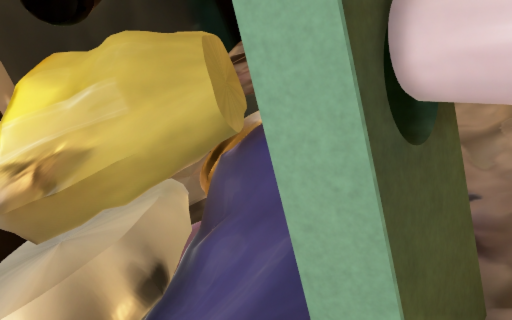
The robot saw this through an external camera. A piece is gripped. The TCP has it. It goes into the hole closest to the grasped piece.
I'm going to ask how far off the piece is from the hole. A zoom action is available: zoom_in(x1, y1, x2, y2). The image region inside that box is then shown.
zoom_in(252, 0, 512, 260)
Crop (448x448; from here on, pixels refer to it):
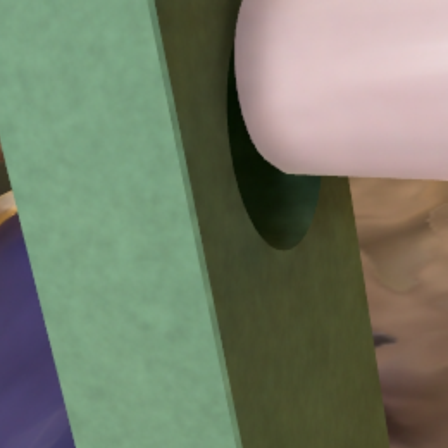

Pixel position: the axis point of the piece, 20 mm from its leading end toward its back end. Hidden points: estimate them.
(412, 53)

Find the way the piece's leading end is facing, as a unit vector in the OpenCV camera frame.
[-0.81, 0.02, 0.59]

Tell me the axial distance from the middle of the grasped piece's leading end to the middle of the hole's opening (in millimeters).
0.3 mm

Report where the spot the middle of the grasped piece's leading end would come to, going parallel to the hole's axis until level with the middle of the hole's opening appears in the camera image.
(271, 73)

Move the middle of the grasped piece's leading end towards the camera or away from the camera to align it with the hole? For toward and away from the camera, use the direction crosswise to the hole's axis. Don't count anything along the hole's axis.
away

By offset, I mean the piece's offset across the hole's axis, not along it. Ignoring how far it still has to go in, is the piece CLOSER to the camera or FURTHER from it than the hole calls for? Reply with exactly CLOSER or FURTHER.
CLOSER

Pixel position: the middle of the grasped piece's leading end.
(273, 72)

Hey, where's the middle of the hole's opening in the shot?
(279, 126)
